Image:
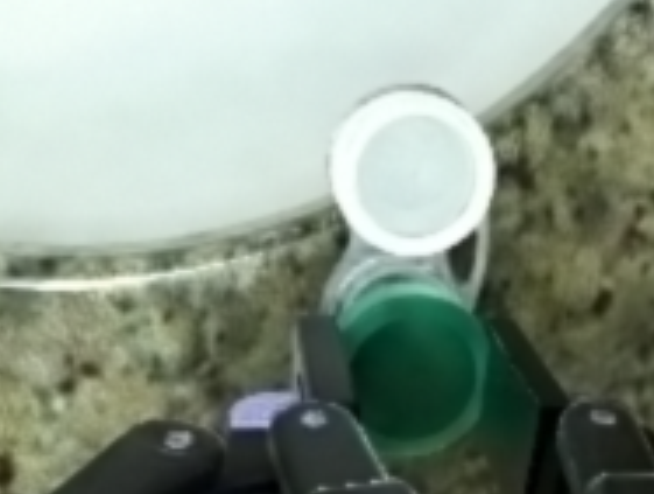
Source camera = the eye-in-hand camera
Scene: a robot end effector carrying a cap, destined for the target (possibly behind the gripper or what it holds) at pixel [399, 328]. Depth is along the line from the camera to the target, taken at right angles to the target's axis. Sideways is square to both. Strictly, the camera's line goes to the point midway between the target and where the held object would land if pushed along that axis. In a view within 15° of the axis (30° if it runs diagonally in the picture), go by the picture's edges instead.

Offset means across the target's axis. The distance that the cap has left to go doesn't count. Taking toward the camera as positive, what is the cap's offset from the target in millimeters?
-2 mm

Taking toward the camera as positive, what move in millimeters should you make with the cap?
2 mm

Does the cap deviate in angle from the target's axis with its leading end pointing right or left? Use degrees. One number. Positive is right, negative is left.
0
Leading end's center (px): [403, 362]
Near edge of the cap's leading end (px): [367, 292]
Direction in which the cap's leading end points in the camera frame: [0.01, -0.26, 0.96]
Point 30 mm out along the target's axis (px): [429, 386]
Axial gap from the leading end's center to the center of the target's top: 12 mm
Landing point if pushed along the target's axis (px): [392, 340]
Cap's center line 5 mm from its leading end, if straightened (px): [408, 371]
